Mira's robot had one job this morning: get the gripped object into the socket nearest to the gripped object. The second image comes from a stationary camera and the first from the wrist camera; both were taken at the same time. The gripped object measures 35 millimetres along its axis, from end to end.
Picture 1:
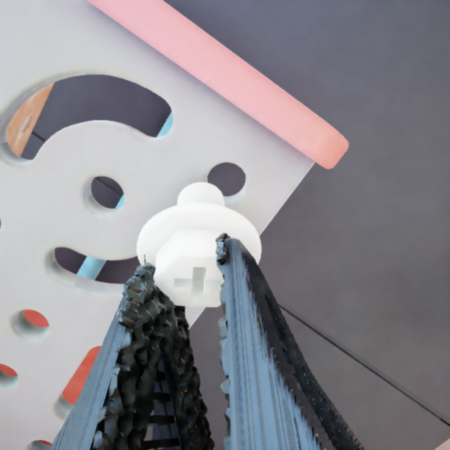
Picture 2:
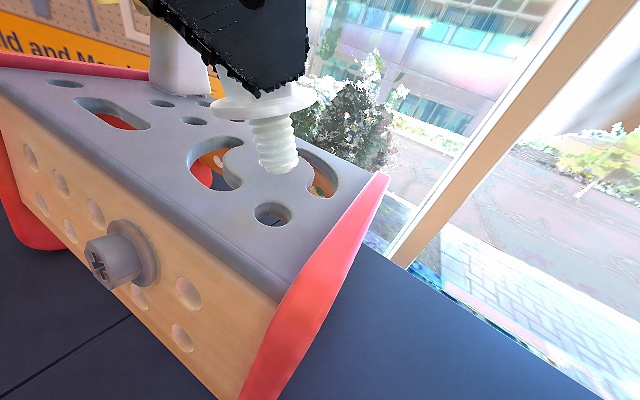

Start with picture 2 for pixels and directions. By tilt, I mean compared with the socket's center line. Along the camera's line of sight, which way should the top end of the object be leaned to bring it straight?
Away from the camera
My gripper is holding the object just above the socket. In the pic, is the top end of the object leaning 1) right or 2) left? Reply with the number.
2
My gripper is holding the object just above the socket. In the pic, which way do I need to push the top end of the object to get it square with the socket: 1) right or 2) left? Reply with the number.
1
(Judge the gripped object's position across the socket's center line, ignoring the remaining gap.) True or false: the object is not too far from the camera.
False
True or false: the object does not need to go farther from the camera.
True
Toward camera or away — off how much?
8.1 mm away from the camera.
